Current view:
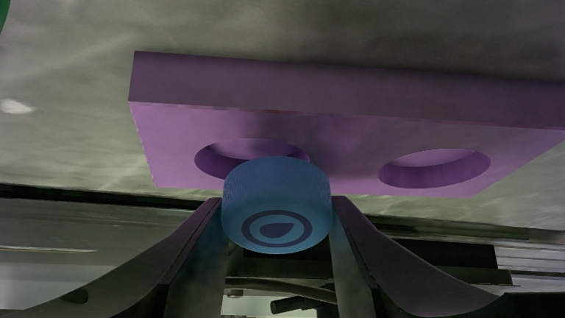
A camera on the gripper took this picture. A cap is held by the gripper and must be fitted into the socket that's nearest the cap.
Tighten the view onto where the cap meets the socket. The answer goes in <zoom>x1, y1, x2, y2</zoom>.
<zoom>100, 38, 380, 318</zoom>
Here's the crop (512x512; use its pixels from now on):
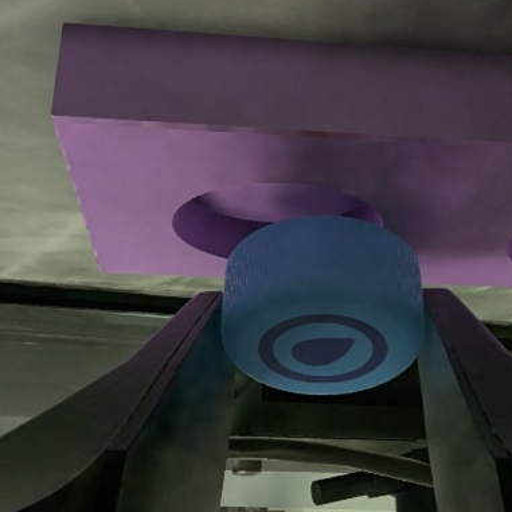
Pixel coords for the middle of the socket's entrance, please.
(278, 228)
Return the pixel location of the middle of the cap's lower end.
(323, 278)
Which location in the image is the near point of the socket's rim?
(275, 182)
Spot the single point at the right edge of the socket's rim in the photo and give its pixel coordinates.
(382, 228)
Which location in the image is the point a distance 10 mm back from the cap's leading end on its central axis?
(323, 328)
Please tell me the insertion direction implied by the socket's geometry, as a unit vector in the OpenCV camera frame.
[-0.01, -0.92, 0.39]
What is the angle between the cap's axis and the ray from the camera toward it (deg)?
54°
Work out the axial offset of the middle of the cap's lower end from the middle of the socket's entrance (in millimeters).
7 mm
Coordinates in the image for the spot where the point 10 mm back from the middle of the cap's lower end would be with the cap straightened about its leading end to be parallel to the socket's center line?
(323, 336)
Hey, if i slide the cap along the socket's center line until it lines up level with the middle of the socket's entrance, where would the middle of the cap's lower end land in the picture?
(322, 239)
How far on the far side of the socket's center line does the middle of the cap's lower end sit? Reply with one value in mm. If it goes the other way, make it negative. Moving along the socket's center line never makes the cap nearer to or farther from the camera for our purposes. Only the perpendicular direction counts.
5
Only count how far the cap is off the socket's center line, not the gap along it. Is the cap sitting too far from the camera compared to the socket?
Yes
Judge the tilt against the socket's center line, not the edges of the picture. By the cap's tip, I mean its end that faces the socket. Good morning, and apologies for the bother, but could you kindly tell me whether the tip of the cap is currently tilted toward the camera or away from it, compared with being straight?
Away
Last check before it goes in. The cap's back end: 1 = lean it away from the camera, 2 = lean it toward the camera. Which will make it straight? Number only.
1
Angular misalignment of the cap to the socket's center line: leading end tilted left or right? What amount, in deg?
Right, 1°
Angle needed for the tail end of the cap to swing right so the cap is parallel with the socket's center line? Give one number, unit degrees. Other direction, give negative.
1
